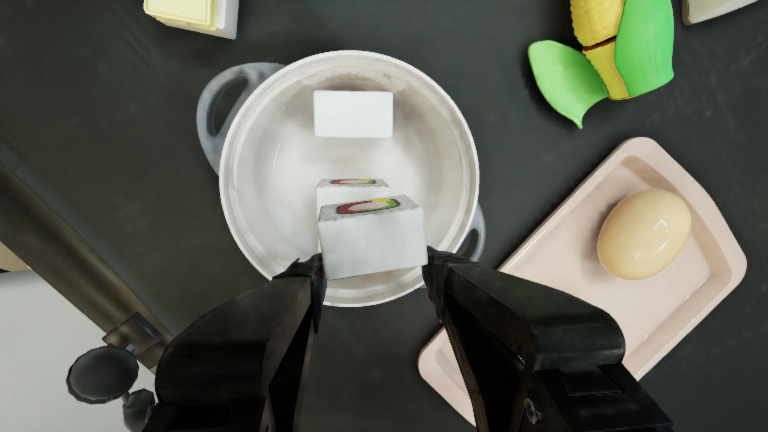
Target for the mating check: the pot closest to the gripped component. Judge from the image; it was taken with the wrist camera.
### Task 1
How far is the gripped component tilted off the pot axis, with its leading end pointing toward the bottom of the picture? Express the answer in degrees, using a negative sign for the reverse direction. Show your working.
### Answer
Leading end at (366, 222)
30 mm back along its center line: (372, 240)
If it were straight, that would be at (374, 243)
The difference has a component of 3.2 px toward the top of the picture
At about 2.63 px/mm, that's 3.2 / 2.63 = 1.2 mm
Its rear end leans asin(1.2 / 30) = 2° that way, so its leading end points toward the bottom of the picture
Answer: 2
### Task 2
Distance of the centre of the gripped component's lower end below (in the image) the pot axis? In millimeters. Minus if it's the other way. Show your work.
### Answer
Leading end at (366, 222), pot at (355, 189)
Gap along the axis ≈ 6.1 mm
Pushed straight in, it lands at (365, 218)
Its miss has a component of 29.6 px toward the bottom of the picture
Scale that way ≈ 2.15 px/mm
Offset = 29.6 / 2.15 = 13.8 mm
Answer: 13.8
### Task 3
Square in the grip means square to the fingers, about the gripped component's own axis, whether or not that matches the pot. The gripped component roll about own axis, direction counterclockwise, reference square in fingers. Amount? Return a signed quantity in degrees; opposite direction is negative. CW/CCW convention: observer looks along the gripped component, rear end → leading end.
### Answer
7
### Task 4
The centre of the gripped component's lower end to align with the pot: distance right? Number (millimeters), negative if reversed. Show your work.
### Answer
Leading end at (366, 222), pot at (355, 189)
Gap along the axis ≈ 6.1 mm
Pushed straight in, it lands at (365, 218)
Its miss has a component of 10.0 px right
Scale that way ≈ 2.19 px/mm
Offset = 10.0 / 2.19 = 4.6 mm
Answer: -4.6
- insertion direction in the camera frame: [-0.13, -0.24, 0.96]
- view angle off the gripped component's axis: 13°
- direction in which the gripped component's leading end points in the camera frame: [-0.12, -0.20, 0.97]
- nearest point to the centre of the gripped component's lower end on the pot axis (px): (356, 191)
